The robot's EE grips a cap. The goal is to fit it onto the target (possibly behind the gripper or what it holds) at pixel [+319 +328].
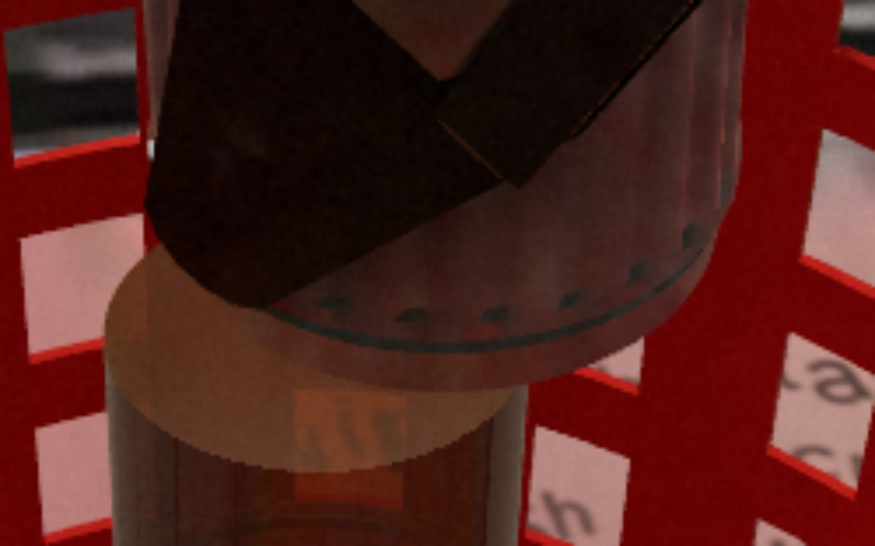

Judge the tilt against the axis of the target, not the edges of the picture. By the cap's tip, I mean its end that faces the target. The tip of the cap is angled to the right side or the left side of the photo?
It is angled to the right side.

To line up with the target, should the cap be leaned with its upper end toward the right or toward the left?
Its upper end should be leaned toward the right.

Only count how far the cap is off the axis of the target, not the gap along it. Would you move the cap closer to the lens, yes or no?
Yes

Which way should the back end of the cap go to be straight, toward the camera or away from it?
Away from the camera, by 3°.

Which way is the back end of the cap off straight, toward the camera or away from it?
Toward the camera, by 3°.

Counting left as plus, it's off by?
-7.0 mm

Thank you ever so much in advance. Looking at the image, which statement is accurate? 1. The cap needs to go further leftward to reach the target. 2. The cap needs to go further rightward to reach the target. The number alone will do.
1
